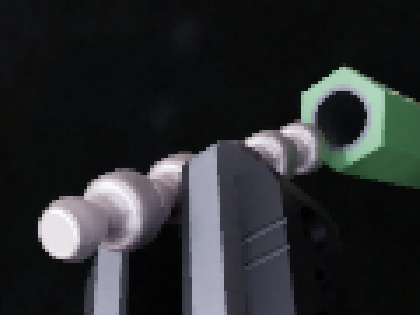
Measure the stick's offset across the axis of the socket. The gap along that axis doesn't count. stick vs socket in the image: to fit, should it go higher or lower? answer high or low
high

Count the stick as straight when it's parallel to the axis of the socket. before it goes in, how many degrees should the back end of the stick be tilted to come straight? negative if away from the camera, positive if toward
-10°

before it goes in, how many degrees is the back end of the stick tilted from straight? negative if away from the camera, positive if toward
+10°

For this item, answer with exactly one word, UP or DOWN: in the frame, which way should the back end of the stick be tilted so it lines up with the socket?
UP

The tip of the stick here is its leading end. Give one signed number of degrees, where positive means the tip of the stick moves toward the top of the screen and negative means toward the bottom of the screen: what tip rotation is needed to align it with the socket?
-12

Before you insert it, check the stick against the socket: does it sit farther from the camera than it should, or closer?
Farther

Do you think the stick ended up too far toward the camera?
No

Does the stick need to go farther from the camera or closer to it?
Closer to the camera, by 4.6 mm.
